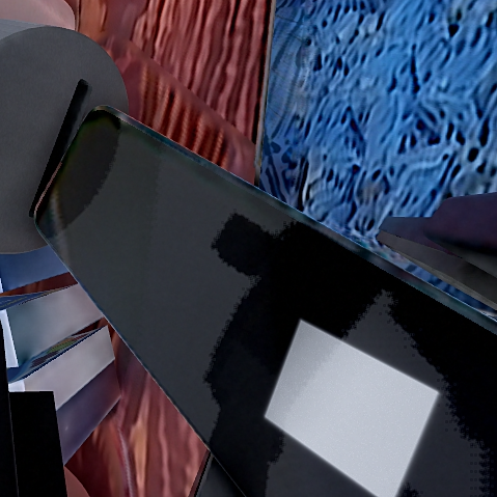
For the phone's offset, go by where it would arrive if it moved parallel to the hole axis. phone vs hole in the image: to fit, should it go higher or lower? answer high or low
high
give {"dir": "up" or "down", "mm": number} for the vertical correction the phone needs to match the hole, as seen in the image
{"dir": "up", "mm": 4.2}
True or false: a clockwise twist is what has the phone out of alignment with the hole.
False
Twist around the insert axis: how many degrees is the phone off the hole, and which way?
3°, counterclockwise
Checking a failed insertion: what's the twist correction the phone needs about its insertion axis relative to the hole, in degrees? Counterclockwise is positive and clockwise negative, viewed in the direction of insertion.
-3°
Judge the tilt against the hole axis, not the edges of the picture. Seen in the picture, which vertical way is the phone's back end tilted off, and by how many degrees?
Down, 13°
